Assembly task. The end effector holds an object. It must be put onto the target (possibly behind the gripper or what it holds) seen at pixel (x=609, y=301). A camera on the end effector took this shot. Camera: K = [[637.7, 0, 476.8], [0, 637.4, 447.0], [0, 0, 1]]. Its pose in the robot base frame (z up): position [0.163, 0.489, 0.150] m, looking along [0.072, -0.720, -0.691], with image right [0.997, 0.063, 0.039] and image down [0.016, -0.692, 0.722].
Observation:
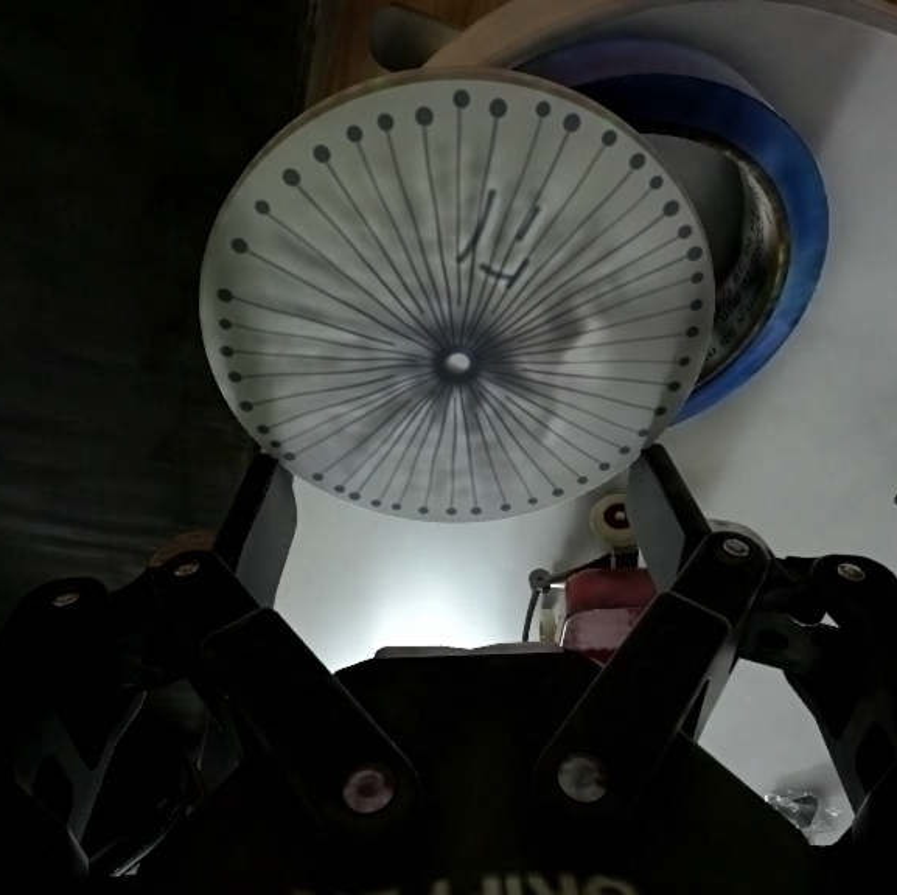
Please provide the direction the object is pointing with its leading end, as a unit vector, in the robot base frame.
[0.00, -0.08, -1.00]
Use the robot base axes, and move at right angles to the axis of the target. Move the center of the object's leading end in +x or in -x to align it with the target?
+x
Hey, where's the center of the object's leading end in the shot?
(460, 338)
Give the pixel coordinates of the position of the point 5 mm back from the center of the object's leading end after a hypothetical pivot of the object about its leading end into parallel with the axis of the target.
(461, 352)
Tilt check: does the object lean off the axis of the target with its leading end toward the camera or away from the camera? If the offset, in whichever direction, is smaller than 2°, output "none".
away
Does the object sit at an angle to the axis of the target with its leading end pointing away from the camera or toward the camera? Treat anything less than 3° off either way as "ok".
away
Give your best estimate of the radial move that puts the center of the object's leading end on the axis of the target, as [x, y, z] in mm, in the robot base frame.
[34.5, 1.8, 0.0]
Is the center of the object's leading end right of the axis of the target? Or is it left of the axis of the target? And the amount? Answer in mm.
left, 33.7 mm
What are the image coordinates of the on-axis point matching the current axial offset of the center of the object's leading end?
(620, 336)
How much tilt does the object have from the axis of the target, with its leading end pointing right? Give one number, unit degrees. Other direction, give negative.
-1
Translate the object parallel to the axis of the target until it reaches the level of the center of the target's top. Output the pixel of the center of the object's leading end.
(459, 303)
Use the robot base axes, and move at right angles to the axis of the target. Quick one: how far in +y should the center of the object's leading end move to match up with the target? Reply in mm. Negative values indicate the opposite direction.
1.8
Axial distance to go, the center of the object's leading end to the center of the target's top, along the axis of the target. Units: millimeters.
13.3 mm
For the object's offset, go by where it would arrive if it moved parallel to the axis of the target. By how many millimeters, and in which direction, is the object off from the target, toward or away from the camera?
7.7 mm toward the camera
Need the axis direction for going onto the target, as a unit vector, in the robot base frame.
[0.00, 0.00, -1.00]
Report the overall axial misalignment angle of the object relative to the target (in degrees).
5°
